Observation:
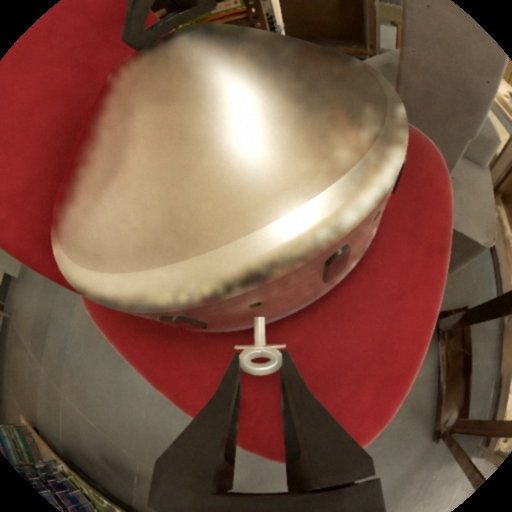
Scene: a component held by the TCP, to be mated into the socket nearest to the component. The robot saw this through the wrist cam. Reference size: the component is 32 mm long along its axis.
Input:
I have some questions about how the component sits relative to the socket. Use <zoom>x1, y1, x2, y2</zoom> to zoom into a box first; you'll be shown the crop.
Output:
<zoom>220, 280, 330, 390</zoom>
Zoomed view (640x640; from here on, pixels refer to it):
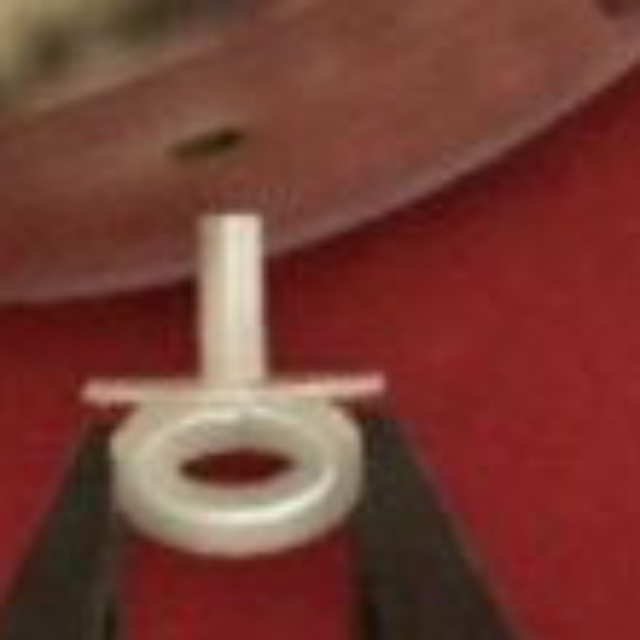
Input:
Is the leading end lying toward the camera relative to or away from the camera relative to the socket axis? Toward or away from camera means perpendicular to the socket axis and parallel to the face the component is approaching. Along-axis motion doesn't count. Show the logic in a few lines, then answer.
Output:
Leading end at [228, 217], socket at [209, 148]
Gap along the axis ≈ 5.1 mm
Pushed straight in, it lands at [212, 167]
Its miss has a component of 19.4 px away from the camera
Scale that way ≈ 2.53 px/mm
Offset = 19.4 / 2.53 = 7.7 mm
Answer: away
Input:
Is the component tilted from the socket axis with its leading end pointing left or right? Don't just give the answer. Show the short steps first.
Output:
Leading end at [228, 217]
30 mm back along its center line: [238, 537]
If it were straight, that would be at [330, 525]
The difference has a component of 92.1 px left
At about 11.22 px/mm, that's 92.1 / 11.22 = 8.2 mm
Its tail end leans asin(8.2 / 30) = 16° that way, so its leading end points right
Answer: right
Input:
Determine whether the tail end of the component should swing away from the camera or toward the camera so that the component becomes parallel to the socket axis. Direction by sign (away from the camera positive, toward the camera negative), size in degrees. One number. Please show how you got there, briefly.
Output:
If it were straight, the component would be seen about 79° from end-on
It's seen about 85° from end-on
Its tail end leans 85 - 79 = 6° away from the camera, so its leading end points toward the camera
Answer: -6
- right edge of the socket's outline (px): [243, 137]
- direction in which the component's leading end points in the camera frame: [-0.03, -0.93, 0.36]
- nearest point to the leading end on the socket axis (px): [226, 201]
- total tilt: 17 degrees
